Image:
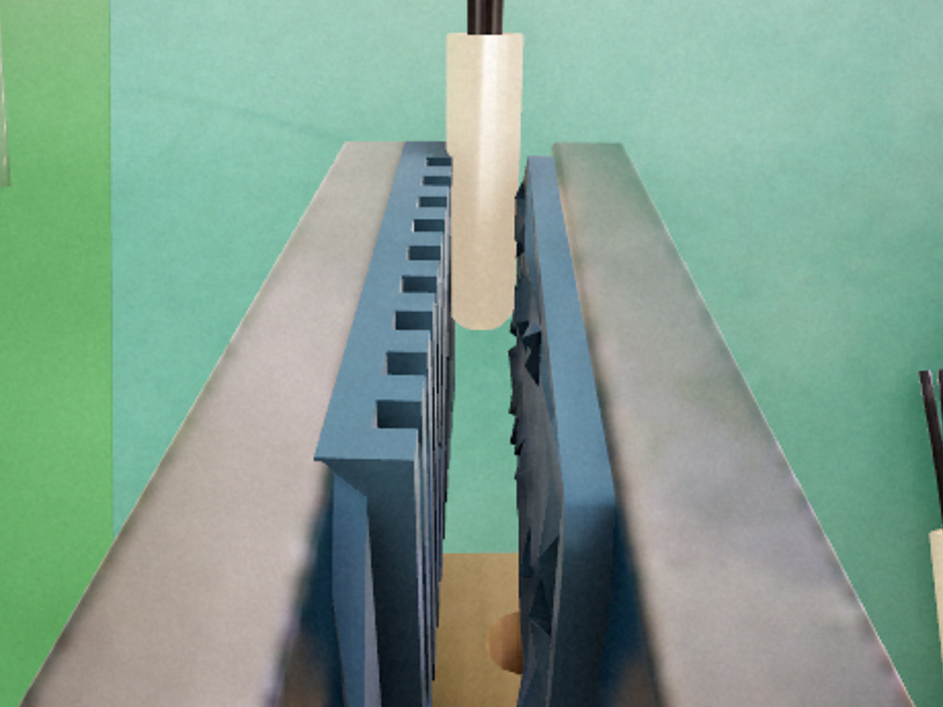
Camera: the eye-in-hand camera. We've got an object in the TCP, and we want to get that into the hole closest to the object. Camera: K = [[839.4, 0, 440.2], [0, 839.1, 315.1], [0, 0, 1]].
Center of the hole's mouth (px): (526, 641)
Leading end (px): (480, 322)
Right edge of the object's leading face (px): (513, 322)
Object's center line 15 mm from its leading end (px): (482, 143)
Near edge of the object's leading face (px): (479, 334)
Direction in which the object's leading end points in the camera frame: [0.00, 0.94, 0.34]
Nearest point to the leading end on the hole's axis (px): (520, 368)
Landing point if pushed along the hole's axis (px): (491, 572)

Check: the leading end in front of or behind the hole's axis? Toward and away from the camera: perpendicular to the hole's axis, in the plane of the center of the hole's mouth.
Behind

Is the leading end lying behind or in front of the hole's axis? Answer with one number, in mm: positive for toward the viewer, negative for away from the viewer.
-9.1

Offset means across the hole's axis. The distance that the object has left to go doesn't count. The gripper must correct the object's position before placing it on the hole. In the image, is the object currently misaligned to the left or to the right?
To the left

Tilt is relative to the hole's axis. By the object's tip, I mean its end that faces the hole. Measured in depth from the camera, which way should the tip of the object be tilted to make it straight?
Away from the camera

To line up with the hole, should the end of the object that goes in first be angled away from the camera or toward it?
away
